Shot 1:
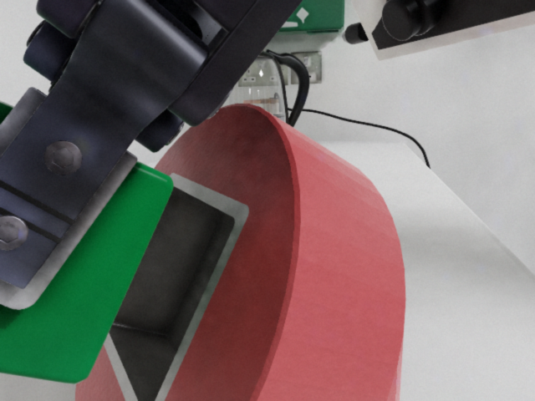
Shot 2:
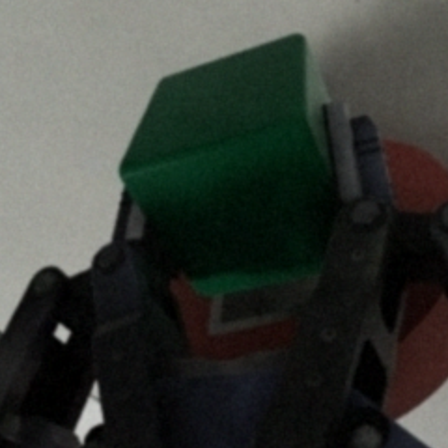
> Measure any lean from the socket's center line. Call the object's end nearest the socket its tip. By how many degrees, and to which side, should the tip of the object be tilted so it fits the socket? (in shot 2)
4° to the right
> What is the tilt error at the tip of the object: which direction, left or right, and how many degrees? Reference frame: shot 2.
Left, 4°
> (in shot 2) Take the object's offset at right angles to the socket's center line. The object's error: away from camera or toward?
Toward the camera.
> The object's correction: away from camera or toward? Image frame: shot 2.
Away from the camera.
